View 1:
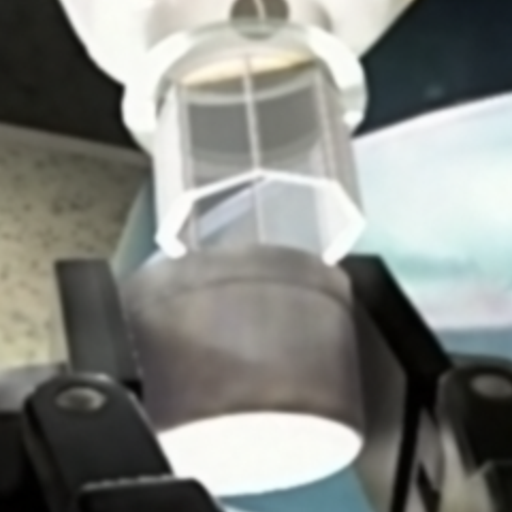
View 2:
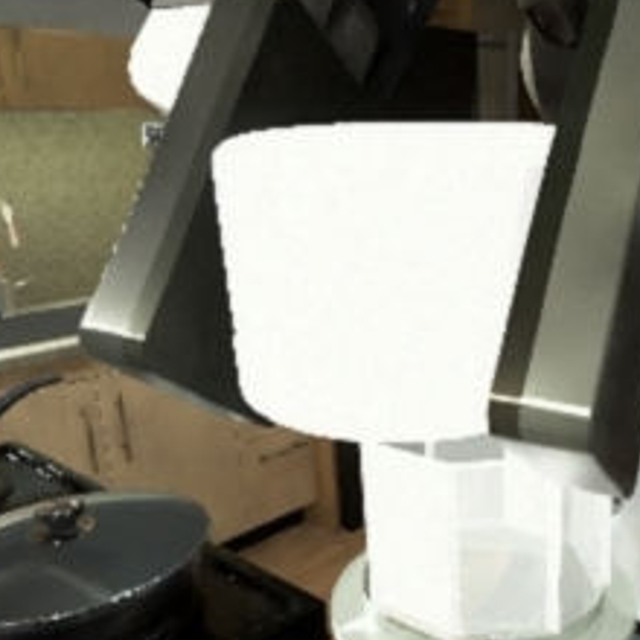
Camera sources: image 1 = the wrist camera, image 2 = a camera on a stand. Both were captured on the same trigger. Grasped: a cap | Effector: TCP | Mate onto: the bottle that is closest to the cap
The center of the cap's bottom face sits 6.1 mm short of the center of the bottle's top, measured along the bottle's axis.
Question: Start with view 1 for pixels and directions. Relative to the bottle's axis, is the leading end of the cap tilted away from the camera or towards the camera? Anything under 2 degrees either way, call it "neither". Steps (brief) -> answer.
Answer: If it were straight, the cap would be seen about 59° from end-on
It's seen about 66° from end-on
Its rear end leans 66 - 59 = 7° away from the camera, so its leading end points towards the camera
Answer: Towards
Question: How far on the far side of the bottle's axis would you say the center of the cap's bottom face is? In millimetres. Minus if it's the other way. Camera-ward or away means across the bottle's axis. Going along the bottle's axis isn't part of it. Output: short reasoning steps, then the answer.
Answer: View 1: leading end at (228, 296), bottle at (262, 231)
View 2: leading end at (415, 373), bottle at (482, 417)
Let g be the gap along the axis, d the offset away from view 1's camera, and s the offset to the right in view 1
s ≈ -5.1 mm
In view 1 it looks 7.9 mm out along the axis: 0.83 g + 0.55 d + 0.01 s = 7.9
In view 2 it looks 4.3 mm out along the axis: 0.94 g - 0.33 d - 0.08 s = 4.3
Solving: g = 6.0 mm, d = 5.4 mm
Answer: 5.4
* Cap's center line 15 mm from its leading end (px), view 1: (238, 406)
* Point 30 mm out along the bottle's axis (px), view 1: (282, 445)
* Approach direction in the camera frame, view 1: [0.02, -0.87, 0.48]
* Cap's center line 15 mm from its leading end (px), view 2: (404, 215)
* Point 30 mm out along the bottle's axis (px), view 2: (476, 106)
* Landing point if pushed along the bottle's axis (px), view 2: (418, 432)
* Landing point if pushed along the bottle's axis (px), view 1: (225, 257)
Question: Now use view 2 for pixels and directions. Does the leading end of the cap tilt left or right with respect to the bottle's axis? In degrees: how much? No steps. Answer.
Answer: 1 degree right
